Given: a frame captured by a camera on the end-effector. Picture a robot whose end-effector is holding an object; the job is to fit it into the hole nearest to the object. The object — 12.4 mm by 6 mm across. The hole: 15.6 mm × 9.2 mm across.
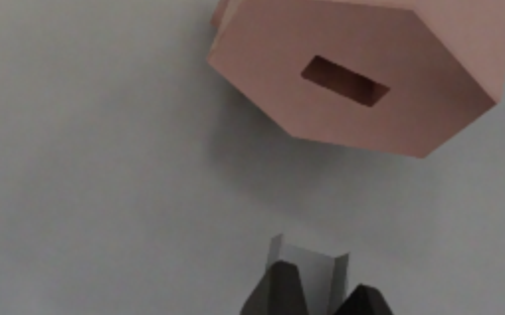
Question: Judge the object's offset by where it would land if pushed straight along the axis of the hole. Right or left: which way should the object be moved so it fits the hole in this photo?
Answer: left

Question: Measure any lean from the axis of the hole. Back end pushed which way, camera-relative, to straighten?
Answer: Toward the camera.

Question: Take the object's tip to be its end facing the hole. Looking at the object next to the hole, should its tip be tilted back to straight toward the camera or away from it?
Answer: Its tip should be tilted back away from the camera.

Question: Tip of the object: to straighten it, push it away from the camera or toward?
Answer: Away

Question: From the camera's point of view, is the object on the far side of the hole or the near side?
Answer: The near side

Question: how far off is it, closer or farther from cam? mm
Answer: closer, 5 mm

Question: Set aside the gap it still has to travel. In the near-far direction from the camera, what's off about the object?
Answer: It's too near the camera.

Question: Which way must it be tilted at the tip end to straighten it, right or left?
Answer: right

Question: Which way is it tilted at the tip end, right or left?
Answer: left

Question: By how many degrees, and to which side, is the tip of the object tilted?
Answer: 6° to the left
